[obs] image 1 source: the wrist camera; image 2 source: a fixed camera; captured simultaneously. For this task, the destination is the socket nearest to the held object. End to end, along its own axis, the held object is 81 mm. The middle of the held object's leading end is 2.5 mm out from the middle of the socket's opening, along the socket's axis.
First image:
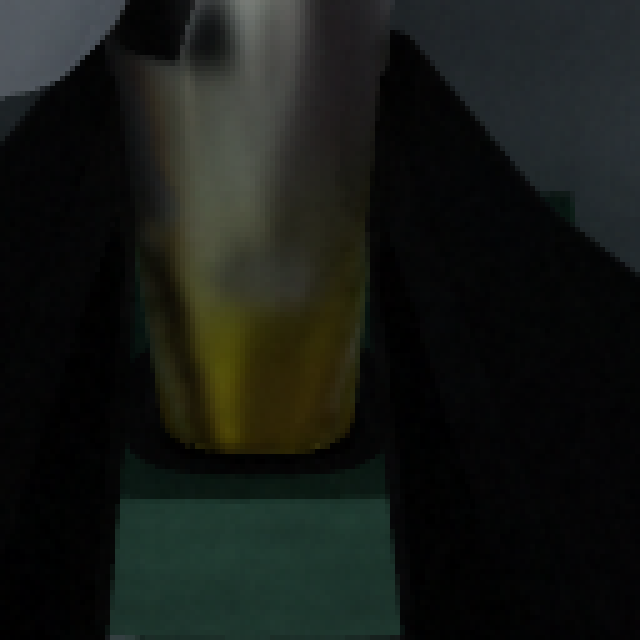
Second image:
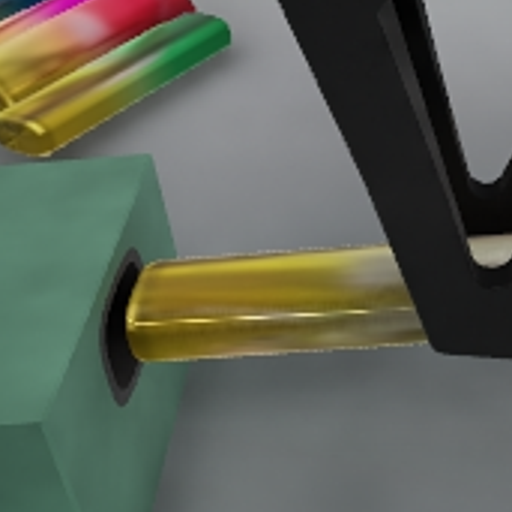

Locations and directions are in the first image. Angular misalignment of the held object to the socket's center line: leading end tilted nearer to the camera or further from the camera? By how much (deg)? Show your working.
If it were straight, the held object would be seen about 25° from end-on
It's seen about 24° from end-on
Its tail end leans 25 - 24 = 1° nearer to the camera, so its leading end points further from the camera
Answer: 1° further
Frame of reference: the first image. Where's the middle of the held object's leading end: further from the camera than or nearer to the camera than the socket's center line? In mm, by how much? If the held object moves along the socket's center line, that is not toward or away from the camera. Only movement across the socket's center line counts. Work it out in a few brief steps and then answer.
The first image: leading end at [257, 416], socket at [256, 404]
The second image: leading end at [139, 310], socket at [128, 324]
Let g be the gap along the axis, d the offset away from the first image's camera, and s the offset to the right in the first image
s ≈ 0.1 mm
In the first image it looks -1.3 mm out along the axis: 0.43 g + 0.9 d = -1.3
In the second image it looks 1.9 mm out along the axis: 0.96 g + 0.18 d - 0.23 s = 1.9
Solving: g = 2.5 mm, d = -2.6 mm
Answer: 2.6 mm nearer
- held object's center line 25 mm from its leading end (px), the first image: [254, 310]
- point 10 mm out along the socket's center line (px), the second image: [188, 320]
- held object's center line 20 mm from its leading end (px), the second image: [261, 302]
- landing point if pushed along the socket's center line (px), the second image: [123, 311]
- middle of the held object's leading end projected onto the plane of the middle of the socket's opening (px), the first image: [258, 425]
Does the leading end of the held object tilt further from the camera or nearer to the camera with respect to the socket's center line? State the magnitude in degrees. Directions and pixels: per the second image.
1° further
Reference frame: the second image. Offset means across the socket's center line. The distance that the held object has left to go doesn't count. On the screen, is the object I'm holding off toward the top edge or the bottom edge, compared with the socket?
top
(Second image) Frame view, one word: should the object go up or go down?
down
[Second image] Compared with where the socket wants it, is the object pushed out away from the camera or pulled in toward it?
Pulled in
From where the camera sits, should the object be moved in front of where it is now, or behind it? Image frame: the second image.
behind
